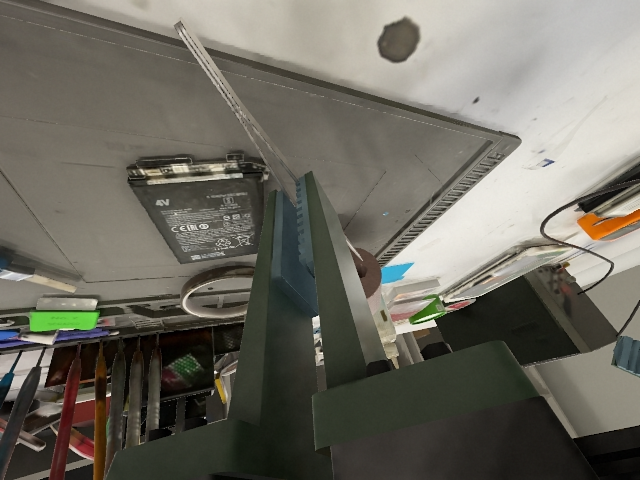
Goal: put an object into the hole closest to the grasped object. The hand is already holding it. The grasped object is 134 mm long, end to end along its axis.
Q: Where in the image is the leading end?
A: [349, 267]
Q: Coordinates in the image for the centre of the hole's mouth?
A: [351, 273]
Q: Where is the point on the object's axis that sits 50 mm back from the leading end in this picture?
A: [319, 223]
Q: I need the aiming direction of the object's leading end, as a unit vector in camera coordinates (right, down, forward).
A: [0.38, 0.50, 0.78]
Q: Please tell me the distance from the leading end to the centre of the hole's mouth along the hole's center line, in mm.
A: 10 mm
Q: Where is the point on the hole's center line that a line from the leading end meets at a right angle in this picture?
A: [349, 267]
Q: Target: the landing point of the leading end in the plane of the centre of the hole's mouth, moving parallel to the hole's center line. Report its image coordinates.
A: [350, 273]
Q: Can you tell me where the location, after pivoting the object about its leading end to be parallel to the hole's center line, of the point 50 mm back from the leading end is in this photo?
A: [338, 226]
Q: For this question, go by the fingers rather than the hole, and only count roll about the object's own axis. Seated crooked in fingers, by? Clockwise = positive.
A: -5°
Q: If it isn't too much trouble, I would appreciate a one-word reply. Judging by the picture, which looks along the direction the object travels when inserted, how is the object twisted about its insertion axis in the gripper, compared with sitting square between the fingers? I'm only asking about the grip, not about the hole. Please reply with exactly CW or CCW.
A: CCW
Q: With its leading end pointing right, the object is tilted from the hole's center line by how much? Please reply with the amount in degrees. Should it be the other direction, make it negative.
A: 10
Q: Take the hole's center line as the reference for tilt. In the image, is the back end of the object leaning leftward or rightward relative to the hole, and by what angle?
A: Leftward, 10°
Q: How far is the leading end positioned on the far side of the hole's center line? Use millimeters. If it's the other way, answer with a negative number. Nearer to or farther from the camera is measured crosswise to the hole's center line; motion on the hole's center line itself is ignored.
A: 0
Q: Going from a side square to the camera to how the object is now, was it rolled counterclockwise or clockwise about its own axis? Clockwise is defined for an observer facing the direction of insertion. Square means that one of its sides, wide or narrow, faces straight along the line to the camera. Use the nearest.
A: Clockwise
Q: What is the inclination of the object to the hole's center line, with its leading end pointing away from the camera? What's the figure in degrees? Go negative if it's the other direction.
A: -6
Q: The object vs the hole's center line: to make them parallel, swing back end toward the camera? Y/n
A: Yes
